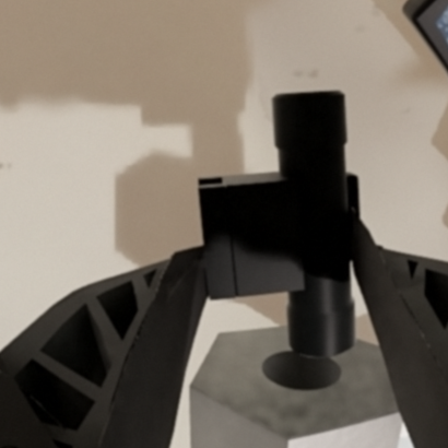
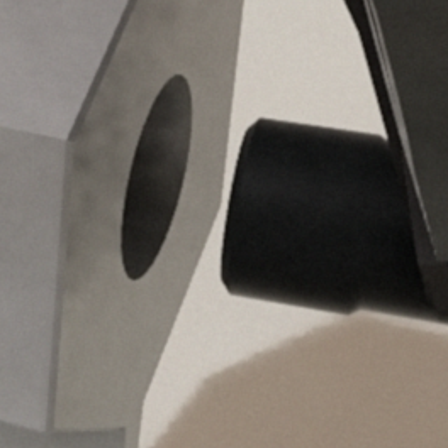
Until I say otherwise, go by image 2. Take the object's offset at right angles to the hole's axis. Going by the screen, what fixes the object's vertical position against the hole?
Bring it higher
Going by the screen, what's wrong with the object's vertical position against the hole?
It's low
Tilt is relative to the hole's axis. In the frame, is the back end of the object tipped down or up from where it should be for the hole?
up
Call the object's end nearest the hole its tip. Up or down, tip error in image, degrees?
Down 3°
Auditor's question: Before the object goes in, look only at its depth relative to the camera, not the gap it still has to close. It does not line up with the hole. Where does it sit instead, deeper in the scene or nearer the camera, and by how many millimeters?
Nearer the camera, 5.0 mm
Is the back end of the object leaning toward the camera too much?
No
